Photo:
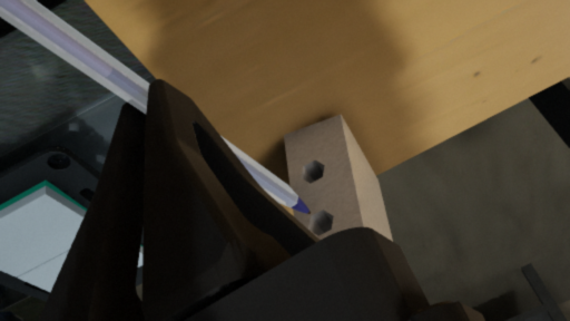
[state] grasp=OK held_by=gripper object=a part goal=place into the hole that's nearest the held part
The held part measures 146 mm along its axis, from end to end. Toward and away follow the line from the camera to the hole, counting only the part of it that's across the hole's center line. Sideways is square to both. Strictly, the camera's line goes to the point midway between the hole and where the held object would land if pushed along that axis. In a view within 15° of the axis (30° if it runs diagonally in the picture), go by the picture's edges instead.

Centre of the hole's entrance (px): [320, 222]
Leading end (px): [309, 213]
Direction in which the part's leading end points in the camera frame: [0.53, 0.41, 0.74]

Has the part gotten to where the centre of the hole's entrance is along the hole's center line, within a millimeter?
No
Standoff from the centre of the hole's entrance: 15.2 mm
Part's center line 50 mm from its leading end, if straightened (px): [249, 139]
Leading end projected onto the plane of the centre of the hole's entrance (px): [324, 230]

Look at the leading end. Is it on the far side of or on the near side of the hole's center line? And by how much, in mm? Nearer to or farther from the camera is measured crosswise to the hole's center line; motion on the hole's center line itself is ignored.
Near side, 4.0 mm

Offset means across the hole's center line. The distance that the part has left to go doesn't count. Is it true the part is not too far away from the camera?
Yes

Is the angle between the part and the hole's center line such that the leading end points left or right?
Right

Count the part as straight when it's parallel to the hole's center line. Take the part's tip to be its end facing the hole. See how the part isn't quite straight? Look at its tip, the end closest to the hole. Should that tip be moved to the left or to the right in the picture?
Left
